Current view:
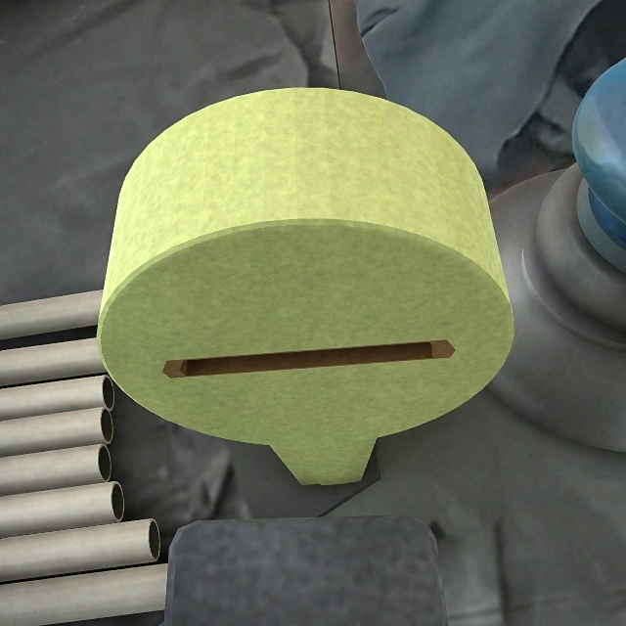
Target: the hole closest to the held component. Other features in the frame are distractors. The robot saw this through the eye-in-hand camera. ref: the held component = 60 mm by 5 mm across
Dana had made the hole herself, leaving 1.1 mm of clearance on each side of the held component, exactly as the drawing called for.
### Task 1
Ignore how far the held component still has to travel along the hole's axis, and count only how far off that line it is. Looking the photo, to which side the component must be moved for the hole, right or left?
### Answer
Right
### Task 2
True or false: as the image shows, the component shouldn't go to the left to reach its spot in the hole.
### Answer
True
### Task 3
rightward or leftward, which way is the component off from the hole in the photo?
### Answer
leftward
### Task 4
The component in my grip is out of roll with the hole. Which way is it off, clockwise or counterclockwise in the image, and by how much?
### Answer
Clockwise, by 8°.
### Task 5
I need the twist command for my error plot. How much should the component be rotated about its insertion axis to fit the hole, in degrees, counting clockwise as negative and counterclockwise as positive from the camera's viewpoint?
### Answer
8°
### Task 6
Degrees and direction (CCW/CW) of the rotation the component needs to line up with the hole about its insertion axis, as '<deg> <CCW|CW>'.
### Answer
8 CCW
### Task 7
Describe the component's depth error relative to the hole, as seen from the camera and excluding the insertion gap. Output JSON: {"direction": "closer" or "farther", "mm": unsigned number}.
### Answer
{"direction": "farther", "mm": 14.9}
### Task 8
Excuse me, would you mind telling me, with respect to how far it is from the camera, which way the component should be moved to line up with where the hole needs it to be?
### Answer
Nearer the camera
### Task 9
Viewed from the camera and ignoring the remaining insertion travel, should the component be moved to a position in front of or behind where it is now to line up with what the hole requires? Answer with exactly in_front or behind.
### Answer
in_front
